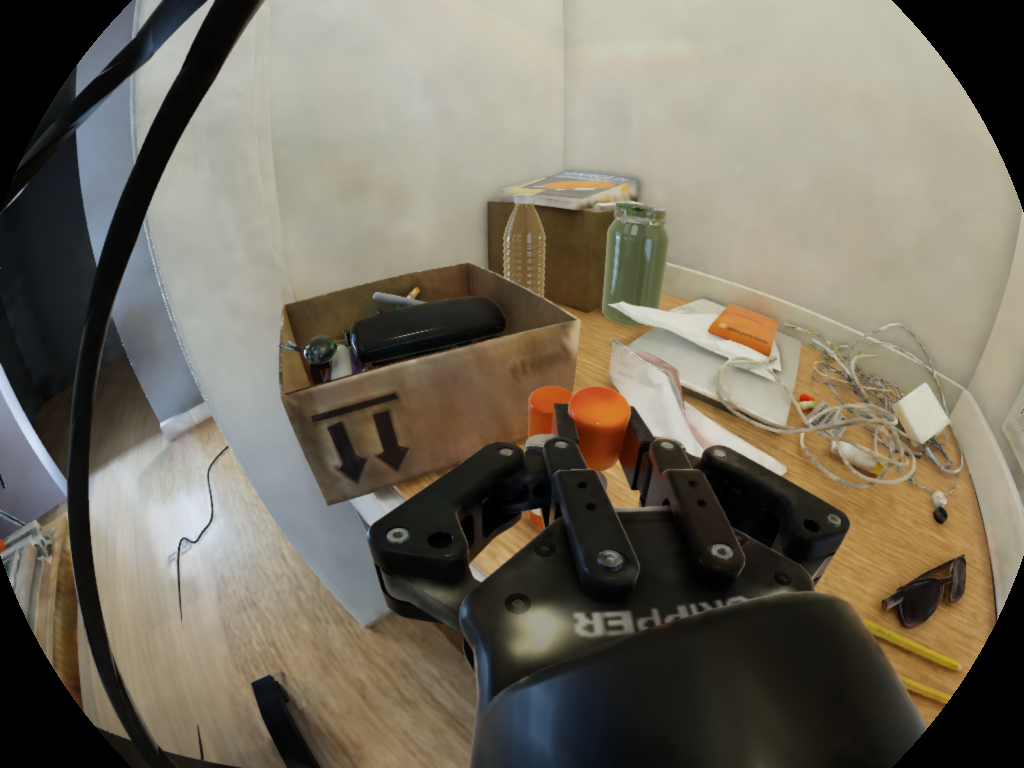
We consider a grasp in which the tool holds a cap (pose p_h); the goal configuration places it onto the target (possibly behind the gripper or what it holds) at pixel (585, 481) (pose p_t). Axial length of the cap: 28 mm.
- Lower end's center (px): (591, 449)
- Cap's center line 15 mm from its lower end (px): (596, 426)
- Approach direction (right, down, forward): [0.01, 0.83, 0.55]
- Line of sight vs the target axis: 42.3°
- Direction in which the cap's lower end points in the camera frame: [0.00, 0.79, 0.62]
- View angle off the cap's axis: 43.1°
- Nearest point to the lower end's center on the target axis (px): (590, 457)
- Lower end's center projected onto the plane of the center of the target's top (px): (586, 474)
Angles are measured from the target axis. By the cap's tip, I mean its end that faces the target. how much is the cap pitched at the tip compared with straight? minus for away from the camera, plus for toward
-4.2°
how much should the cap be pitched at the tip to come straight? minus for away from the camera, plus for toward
+4.2°
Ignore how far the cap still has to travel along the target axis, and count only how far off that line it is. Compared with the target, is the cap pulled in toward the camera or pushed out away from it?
Pushed out
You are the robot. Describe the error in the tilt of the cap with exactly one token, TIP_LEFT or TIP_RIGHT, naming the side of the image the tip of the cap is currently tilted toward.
TIP_LEFT
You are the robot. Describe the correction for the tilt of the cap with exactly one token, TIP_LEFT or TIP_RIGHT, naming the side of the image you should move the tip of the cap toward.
TIP_RIGHT
